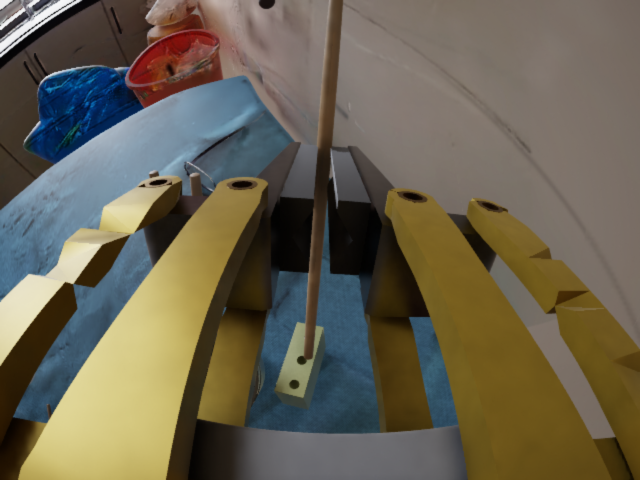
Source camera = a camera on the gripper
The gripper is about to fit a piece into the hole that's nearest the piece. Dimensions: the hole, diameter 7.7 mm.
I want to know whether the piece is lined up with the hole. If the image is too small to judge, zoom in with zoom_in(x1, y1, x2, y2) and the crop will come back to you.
zoom_in(240, 310, 340, 410)
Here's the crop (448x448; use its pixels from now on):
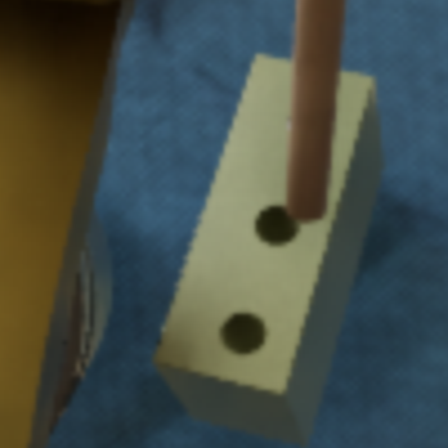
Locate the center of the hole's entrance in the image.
[277, 225]
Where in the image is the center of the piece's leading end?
[305, 207]
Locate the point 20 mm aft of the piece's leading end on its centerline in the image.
[311, 133]
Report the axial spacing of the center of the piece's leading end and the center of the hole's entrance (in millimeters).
8.7
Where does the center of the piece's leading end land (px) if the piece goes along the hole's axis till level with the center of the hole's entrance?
[310, 227]
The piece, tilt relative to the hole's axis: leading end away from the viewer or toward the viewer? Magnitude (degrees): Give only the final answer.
10° toward
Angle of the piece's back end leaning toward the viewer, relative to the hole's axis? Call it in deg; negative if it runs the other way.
-10
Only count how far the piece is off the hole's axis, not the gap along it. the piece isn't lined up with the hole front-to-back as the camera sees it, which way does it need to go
back, away from the camera
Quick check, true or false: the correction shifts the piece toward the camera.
False
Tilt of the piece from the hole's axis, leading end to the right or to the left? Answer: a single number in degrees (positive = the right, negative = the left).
-10
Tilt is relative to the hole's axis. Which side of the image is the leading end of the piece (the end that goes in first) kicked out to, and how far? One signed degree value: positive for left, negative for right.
10°
